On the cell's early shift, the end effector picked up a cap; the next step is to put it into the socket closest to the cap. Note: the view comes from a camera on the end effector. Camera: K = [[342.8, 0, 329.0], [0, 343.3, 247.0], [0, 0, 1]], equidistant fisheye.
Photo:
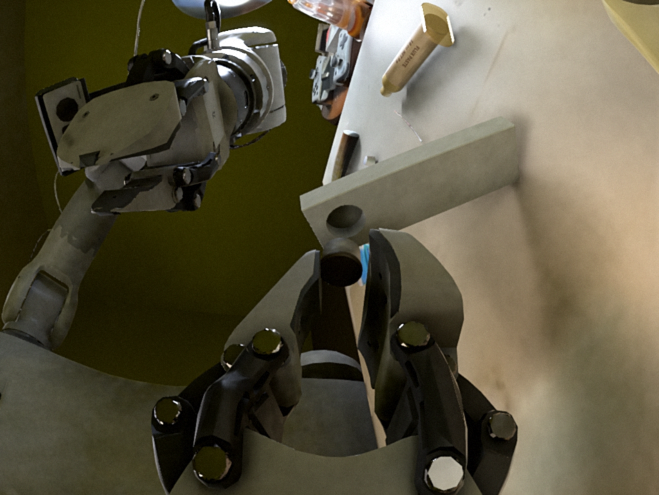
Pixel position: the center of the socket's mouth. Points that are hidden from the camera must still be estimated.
[346, 221]
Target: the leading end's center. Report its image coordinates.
[341, 253]
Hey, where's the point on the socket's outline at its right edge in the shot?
[365, 216]
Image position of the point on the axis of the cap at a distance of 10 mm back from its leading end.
[340, 270]
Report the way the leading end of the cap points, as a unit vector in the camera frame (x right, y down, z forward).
[0.07, -0.61, 0.79]
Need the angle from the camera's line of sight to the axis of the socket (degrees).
37°
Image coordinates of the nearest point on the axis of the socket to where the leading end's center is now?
[350, 234]
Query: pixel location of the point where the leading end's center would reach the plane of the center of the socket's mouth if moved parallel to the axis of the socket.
[338, 239]
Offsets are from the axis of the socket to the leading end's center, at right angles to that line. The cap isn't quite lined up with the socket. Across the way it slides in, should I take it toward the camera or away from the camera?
toward
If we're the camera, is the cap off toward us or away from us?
away from us
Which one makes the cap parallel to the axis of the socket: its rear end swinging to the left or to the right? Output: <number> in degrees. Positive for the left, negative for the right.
-11
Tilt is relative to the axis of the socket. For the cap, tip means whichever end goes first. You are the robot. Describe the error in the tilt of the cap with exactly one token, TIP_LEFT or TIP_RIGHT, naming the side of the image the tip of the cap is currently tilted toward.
TIP_RIGHT
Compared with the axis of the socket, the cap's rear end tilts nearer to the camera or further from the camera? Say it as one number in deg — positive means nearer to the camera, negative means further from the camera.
4
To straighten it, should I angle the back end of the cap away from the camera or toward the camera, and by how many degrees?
Away from the camera, 4 degrees
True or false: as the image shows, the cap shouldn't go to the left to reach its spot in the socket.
True
